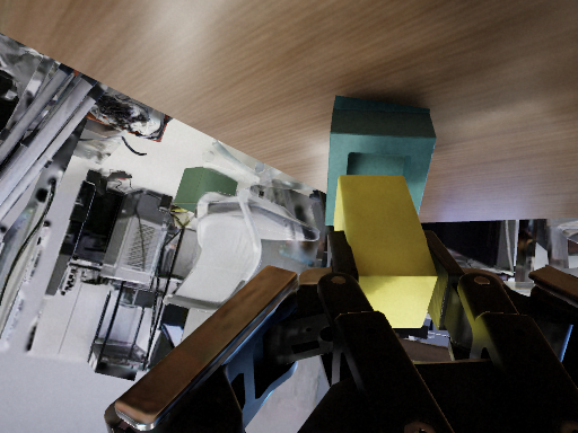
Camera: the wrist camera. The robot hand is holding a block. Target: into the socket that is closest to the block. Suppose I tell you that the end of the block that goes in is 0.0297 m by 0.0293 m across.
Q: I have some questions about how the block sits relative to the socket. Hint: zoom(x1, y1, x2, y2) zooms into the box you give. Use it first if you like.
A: zoom(260, 50, 500, 290)
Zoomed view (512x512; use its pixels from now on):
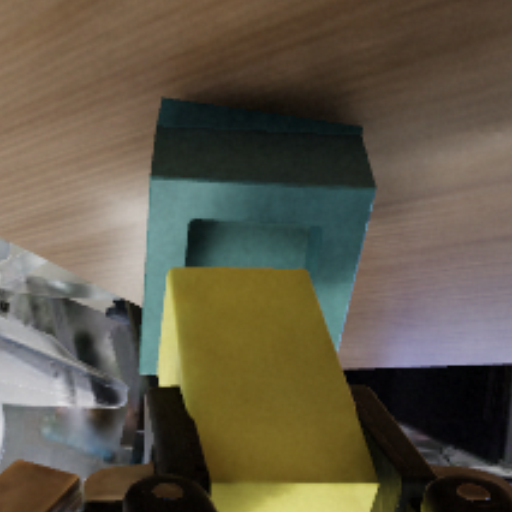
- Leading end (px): [229, 322]
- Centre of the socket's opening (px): [248, 278]
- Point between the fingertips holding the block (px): [252, 432]
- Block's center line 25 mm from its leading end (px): [247, 402]
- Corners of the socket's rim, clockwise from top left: [188, 218], [324, 226], [302, 333], [179, 324]
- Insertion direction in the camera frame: [0.13, -0.63, 0.76]
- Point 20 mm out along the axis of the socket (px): [250, 328]
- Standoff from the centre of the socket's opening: 25.2 mm
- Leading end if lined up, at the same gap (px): [251, 342]
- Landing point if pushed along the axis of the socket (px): [228, 259]
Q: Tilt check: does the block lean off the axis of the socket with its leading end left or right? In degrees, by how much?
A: 7° left
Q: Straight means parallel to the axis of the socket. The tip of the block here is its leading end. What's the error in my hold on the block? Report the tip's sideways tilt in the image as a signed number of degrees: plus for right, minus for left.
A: -7°
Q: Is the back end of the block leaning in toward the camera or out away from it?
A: away
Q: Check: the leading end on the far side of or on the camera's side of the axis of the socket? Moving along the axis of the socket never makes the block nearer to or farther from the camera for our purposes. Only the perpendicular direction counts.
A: Camera's side
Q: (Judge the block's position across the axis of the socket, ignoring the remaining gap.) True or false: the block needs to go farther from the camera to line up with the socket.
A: True
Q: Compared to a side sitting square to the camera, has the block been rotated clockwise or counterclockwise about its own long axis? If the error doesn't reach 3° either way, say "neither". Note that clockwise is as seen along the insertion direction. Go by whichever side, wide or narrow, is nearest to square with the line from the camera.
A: Clockwise
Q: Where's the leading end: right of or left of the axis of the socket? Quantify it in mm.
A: 4.6 mm left
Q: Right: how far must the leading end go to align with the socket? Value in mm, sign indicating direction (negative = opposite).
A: 4.6
